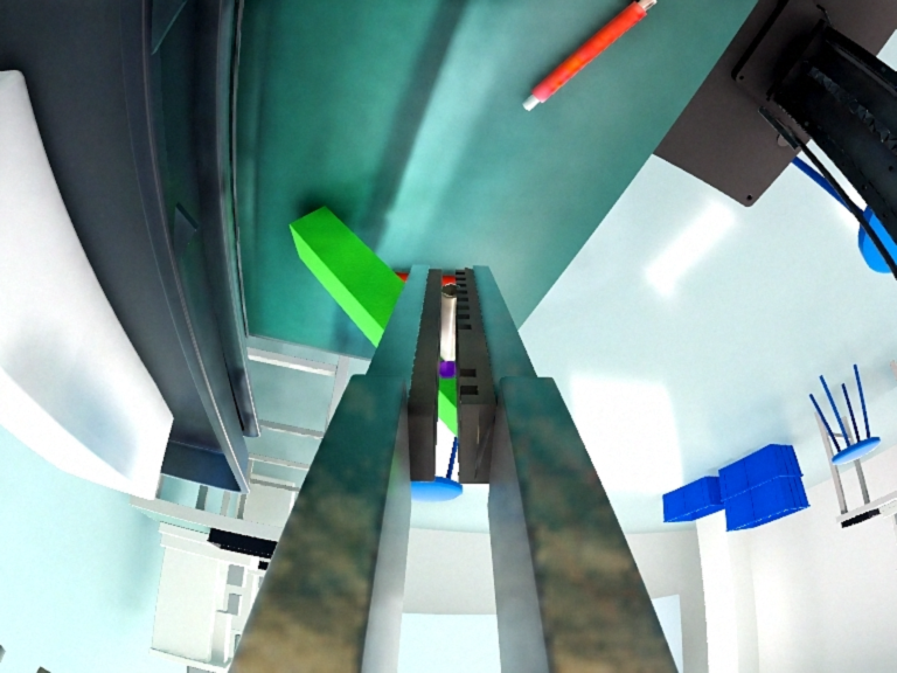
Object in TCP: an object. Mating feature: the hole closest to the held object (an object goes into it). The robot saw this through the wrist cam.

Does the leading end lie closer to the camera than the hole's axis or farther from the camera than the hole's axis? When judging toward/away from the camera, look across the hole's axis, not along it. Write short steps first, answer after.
Leading end at (449, 354), hole at (446, 368)
Gap along the axis ≈ 14.5 mm
Pushed straight in, it lands at (448, 384)
Its miss has a component of 15.7 px closer to the camera
Scale that way ≈ 3.35 px/mm
Offset = 15.7 / 3.35 = 4.7 mm
Answer: Closer

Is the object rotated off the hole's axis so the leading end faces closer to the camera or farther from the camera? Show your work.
Leading end at (449, 354)
20 mm back along its center line: (450, 294)
If it were straight, that would be at (451, 297)
The difference has a component of 3.8 px farther from the camera
At about 3.98 px/mm, that's 3.8 / 3.98 = 1.0 mm
Its rear end leans asin(1.0 / 20) = 3° that way, so its leading end points closer to the camera
Answer: Closer

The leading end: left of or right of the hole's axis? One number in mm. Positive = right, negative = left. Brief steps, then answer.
Leading end at (449, 354), hole at (446, 368)
Gap along the axis ≈ 14.5 mm
Pushed straight in, it lands at (448, 384)
Its miss has a component of 1.8 px right
Scale that way ≈ 3.86 px/mm
Offset = 1.8 / 3.86 = 0.5 mm
Answer: 0.5

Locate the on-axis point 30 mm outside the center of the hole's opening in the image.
(448, 294)
